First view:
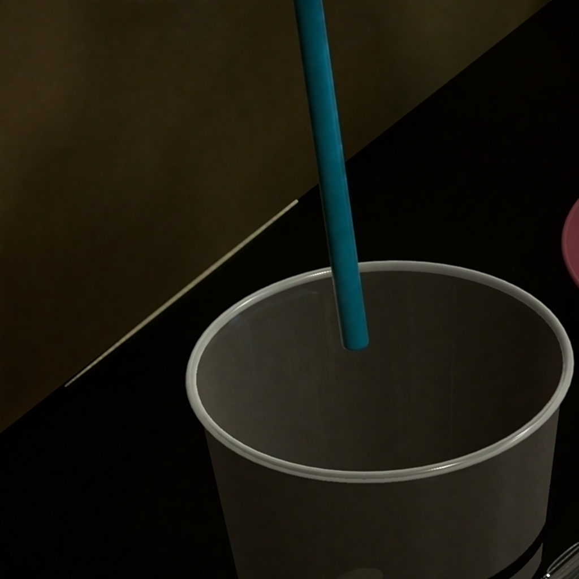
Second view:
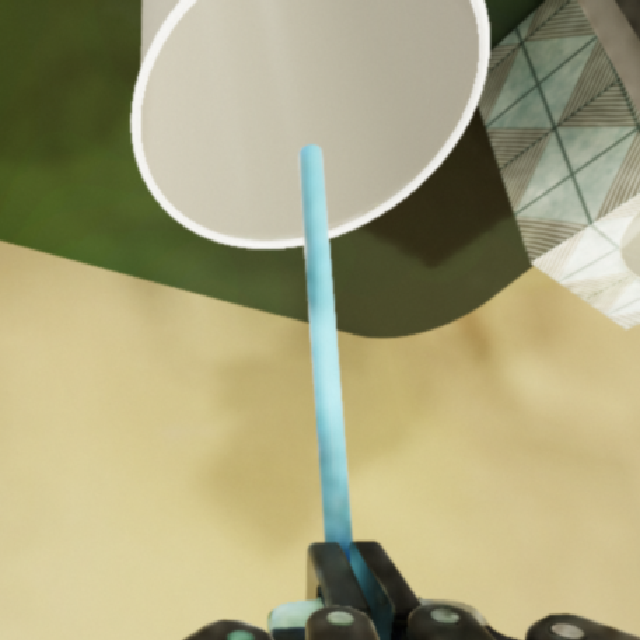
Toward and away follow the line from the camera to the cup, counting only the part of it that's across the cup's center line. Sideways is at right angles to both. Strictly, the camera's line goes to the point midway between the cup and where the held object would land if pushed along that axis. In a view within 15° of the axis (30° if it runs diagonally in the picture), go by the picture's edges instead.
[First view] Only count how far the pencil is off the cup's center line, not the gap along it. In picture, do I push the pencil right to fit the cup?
Yes

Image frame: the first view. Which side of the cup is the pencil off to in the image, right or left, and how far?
Left, 5.5 mm

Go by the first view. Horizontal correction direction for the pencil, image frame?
right

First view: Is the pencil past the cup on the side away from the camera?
No

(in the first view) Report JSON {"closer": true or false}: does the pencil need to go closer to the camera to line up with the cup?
{"closer": false}

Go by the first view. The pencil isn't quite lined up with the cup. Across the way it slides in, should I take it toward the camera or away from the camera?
away

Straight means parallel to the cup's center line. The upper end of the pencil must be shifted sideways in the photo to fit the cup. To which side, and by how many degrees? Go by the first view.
Right, 4°

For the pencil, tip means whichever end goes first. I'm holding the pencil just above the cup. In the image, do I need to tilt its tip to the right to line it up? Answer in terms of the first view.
No

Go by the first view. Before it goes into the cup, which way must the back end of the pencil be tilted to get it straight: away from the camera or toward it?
The back end must be tilted 6° toward the camera.

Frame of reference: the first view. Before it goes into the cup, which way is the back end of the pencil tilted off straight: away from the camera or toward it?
The back end is tilted 6° away from the camera.

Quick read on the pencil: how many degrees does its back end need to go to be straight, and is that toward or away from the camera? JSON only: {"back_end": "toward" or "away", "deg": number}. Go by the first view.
{"back_end": "toward", "deg": 6}
